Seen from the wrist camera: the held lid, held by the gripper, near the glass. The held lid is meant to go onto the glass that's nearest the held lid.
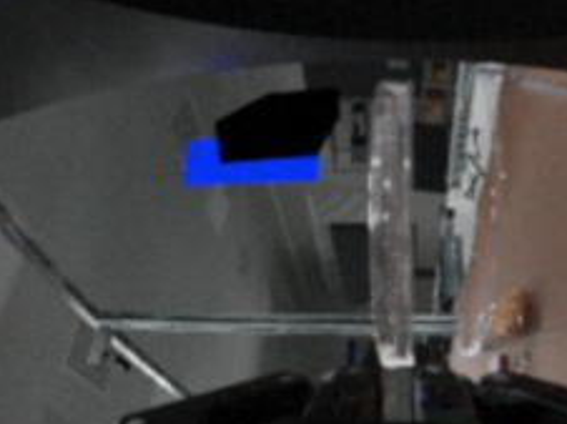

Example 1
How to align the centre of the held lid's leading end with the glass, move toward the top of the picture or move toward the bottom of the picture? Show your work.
Leading end at (414, 222), glass at (463, 209)
Gap along the axis ≈ 16.4 mm
Pushed straight on, it lands at (460, 223)
Its miss has a component of 13.9 px toward the bottom of the picture
Scale that way ≈ 2.88 px/mm
Offset = 13.9 / 2.88 = 4.8 mm
=> up
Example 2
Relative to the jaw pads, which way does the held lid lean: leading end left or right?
right
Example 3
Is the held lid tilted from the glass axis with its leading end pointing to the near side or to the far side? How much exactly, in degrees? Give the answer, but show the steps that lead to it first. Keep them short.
If it were straight, the held lid would be seen about 89° from end-on
It's seen about 90° from end-on
Its rear end leans 90 - 89 = 1° to the far side, so its leading end points to the near side
=> near side, 1 deg
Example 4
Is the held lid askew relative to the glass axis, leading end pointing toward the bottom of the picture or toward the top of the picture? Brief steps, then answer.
Leading end at (414, 222)
10 mm back along its center line: (385, 223)
If it were straight, that would be at (385, 222)
The difference has a component of 0.7 px toward the bottom of the picture
At about 2.81 px/mm, that's 0.7 / 2.81 = 0.2 mm
Its rear end leans asin(0.2 / 10) = 1° that way, so its leading end points toward the top of the picture
=> up
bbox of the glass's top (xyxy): [449, 64, 491, 357]
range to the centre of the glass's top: 15.2 cm
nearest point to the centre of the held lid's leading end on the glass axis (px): (414, 208)
